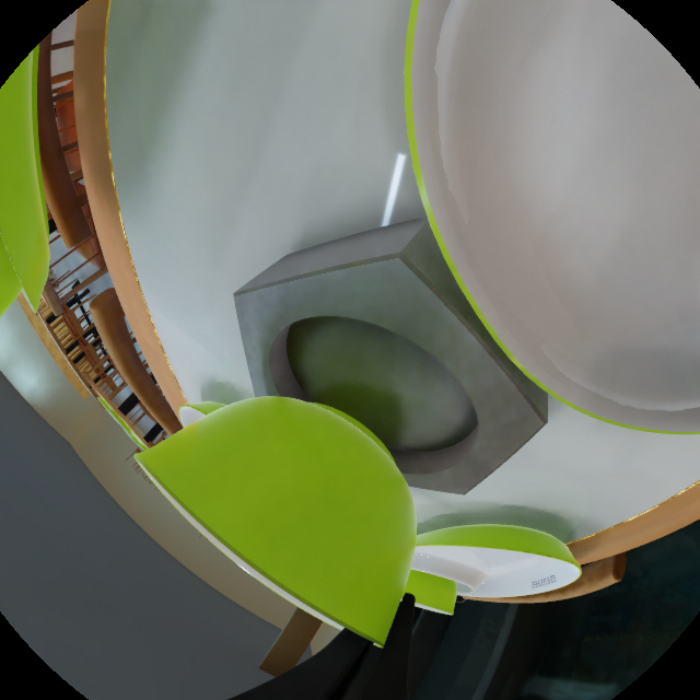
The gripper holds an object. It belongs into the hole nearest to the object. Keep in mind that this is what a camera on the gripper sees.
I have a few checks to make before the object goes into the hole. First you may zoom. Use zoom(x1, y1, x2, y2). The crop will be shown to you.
zoom(210, 270, 620, 680)
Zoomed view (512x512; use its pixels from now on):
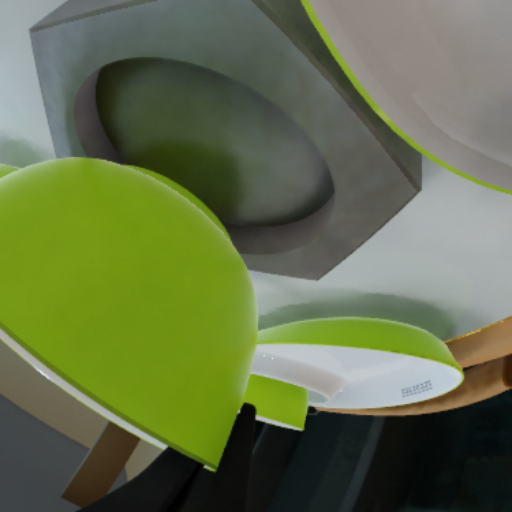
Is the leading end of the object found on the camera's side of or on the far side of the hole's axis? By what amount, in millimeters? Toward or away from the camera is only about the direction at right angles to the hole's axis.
Far side, 30.9 mm
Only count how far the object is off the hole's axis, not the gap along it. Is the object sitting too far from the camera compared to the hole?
Yes
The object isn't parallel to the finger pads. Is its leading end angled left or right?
Right
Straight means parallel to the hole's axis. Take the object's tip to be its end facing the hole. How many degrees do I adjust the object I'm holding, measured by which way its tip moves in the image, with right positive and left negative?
-6°
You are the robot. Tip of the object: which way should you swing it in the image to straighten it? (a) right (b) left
b
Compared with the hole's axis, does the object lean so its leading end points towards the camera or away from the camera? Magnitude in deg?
Away, 6°
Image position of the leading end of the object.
(159, 228)
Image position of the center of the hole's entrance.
(191, 178)
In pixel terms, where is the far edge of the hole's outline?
(162, 227)
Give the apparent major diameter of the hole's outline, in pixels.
282 px
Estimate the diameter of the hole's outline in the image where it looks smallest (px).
163 px
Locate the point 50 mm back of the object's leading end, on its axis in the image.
(75, 335)
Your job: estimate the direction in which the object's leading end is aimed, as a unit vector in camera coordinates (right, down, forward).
[0.49, -0.50, 0.71]
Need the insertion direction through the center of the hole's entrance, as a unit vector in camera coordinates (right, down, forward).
[0.43, -0.61, 0.66]
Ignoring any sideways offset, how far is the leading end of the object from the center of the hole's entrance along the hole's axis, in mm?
6.8 mm
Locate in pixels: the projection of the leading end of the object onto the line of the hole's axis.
(182, 194)
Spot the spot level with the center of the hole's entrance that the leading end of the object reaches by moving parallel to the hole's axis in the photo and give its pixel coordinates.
(167, 214)
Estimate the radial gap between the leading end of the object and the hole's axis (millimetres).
30.9 mm
